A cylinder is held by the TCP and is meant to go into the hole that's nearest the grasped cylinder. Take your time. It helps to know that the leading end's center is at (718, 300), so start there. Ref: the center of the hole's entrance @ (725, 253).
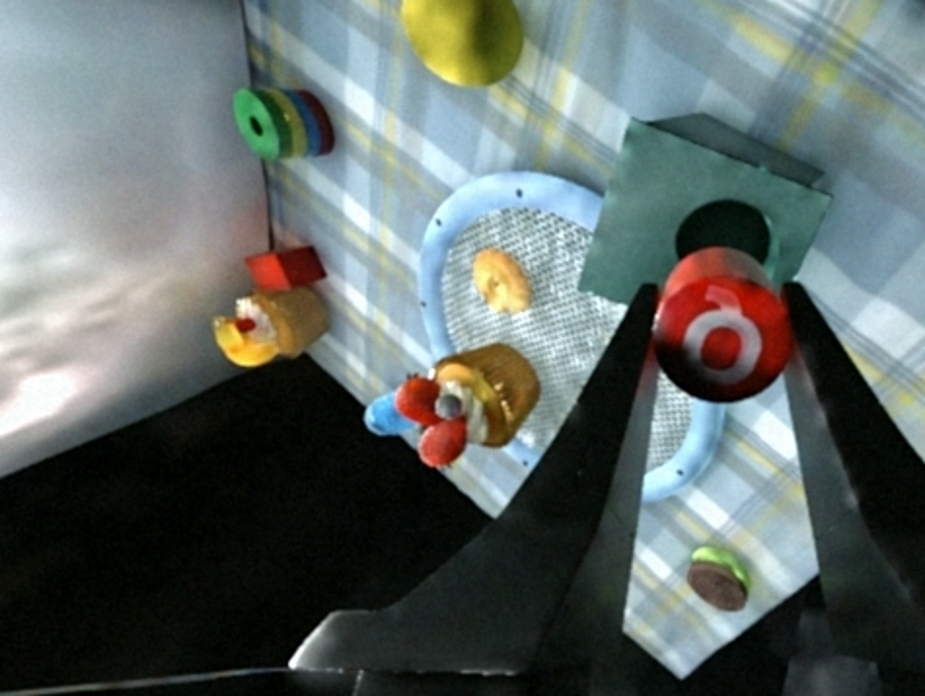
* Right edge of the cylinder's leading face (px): (773, 300)
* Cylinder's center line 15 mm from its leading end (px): (720, 320)
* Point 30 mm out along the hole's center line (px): (732, 280)
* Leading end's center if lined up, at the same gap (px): (729, 269)
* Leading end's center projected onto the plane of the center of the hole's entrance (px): (716, 280)
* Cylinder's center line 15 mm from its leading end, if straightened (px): (721, 319)
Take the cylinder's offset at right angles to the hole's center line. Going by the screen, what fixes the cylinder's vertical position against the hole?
Bring it higher
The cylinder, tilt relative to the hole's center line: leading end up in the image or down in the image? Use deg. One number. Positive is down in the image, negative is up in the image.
0
